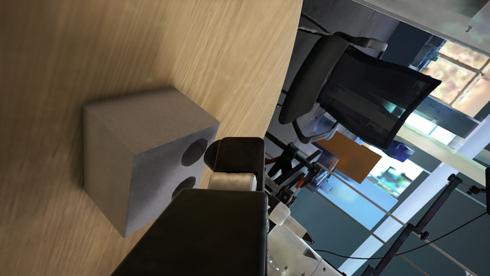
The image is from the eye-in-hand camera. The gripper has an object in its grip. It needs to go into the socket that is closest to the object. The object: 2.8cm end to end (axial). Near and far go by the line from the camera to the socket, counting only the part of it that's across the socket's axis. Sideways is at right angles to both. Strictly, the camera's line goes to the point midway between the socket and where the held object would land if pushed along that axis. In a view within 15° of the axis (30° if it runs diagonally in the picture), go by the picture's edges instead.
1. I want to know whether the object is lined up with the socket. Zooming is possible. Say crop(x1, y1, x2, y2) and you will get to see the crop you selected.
crop(160, 90, 260, 190)
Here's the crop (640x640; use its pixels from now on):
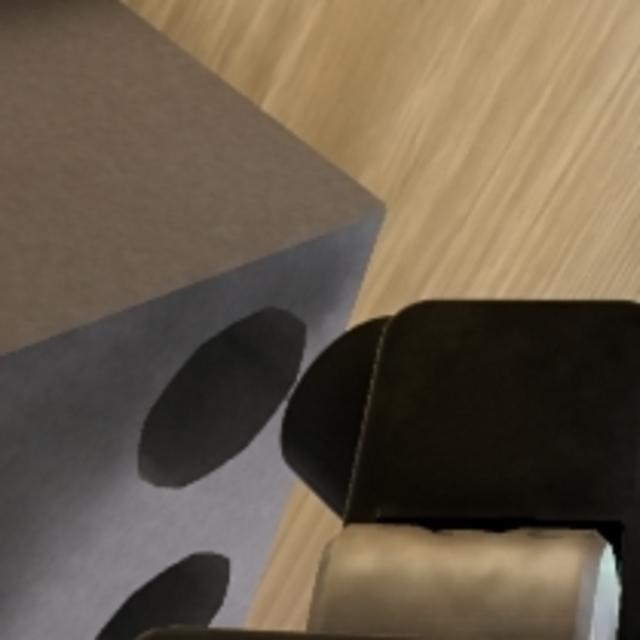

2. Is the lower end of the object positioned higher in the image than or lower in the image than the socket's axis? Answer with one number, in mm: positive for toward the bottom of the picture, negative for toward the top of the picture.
-7.2

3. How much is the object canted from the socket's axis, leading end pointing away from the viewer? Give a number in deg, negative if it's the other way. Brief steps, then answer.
If it were straight, the object would be seen about 66° from end-on
It's seen about 56° from end-on
Its rear end leans 66 - 56 = 10° toward the viewer, so its leading end points away from the viewer
Answer: 10

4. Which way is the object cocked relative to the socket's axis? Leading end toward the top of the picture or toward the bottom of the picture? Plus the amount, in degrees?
0°
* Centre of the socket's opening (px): (224, 399)
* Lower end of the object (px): (354, 397)
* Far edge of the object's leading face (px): (393, 432)
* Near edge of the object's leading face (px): (311, 358)
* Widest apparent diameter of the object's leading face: 195 px
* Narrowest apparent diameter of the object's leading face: 110 px
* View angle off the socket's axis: 63°
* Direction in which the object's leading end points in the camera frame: [-0.70, -0.49, 0.52]
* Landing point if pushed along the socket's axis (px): (277, 333)
